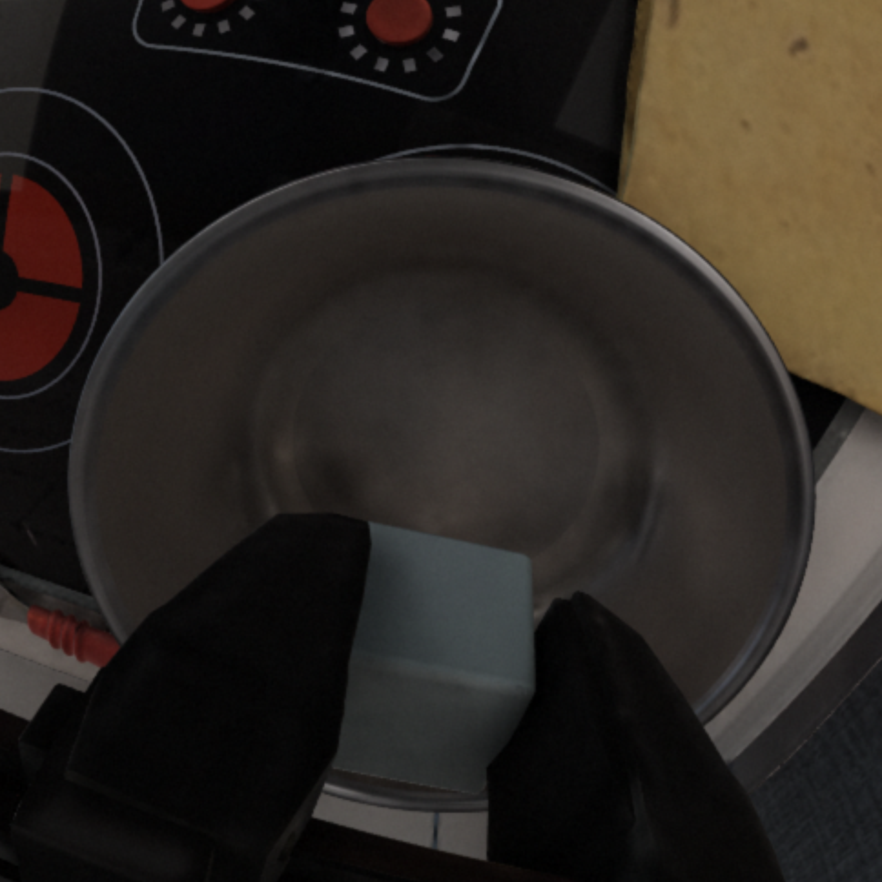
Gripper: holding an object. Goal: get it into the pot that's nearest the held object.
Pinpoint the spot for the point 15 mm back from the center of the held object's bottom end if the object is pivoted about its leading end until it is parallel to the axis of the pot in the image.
[423, 667]
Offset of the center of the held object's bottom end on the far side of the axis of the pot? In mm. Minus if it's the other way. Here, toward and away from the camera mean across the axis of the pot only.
+0.2
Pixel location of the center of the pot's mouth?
[433, 585]
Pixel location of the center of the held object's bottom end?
[430, 597]
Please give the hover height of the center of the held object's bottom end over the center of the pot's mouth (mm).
2.7
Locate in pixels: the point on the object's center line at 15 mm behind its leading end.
[419, 676]
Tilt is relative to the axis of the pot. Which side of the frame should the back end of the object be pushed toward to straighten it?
Right
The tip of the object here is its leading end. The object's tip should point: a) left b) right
a
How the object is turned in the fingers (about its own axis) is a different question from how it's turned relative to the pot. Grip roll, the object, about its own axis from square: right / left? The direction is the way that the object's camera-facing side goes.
Left
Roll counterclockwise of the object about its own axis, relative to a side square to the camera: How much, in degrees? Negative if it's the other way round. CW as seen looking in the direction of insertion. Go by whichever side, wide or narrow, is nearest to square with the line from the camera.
-5
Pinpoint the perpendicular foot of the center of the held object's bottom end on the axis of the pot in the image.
[432, 596]
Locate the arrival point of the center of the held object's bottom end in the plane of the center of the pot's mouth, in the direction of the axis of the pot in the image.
[431, 586]
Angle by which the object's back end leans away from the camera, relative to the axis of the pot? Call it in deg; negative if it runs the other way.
+6
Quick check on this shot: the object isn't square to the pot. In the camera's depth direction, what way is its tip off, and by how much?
Toward the camera, 6°
